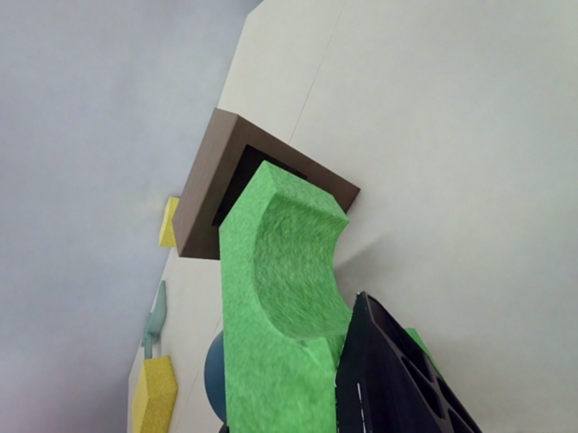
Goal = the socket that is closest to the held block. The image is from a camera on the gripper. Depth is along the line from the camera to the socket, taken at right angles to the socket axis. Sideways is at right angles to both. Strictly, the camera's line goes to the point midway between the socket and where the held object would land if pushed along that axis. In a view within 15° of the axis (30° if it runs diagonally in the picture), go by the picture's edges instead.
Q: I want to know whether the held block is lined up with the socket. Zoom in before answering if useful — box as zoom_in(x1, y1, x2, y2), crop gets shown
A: zoom_in(160, 70, 510, 420)
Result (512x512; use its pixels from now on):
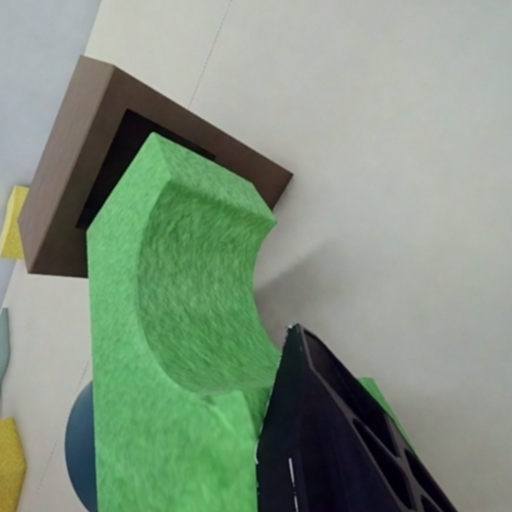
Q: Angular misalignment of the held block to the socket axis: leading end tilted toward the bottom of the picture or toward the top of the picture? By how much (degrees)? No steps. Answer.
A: Up, 21°
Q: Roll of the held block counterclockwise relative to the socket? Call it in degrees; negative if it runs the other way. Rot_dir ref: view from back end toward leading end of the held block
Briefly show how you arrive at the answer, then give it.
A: Across its leading end, its midline runs from (139, 243) to (209, 158)
Matched to the socket, that would run from (138, 242) to (209, 158)
So it's rolled about 1° counterclockwise
=> 1
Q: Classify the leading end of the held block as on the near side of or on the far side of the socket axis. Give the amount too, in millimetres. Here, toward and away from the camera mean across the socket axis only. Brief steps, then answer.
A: Leading end at (170, 204), socket at (151, 188)
Gap along the axis ≈ 17.2 mm
Pushed straight in, it lands at (152, 188)
Its miss has a component of 0.9 px to the far side
Scale that way ≈ 1.86 px/mm
Offset = 0.9 / 1.86 = 0.5 mm
=> Far side, 0.5 mm
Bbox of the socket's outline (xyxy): [74, 107, 217, 245]
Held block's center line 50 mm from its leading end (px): (207, 321)
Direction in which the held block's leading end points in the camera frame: [-0.25, -0.70, 0.66]
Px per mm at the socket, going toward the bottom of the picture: 2.3
